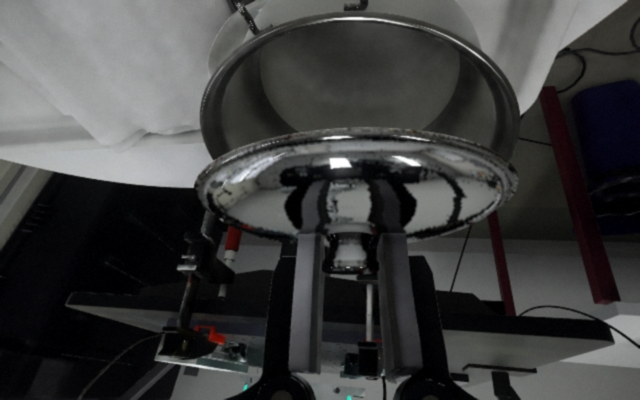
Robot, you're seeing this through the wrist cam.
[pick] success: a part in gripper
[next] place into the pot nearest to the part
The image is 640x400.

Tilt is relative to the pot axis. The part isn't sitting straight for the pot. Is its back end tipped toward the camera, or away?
Away
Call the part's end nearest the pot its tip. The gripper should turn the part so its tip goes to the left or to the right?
So the tip goes to the right.
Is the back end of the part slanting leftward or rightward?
It slants rightward.
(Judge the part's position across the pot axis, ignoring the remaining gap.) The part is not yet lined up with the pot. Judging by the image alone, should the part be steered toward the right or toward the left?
Toward the left
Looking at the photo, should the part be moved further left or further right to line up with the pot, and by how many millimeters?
Further left, 1 mm
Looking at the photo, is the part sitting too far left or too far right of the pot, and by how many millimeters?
Too far right, 1 mm
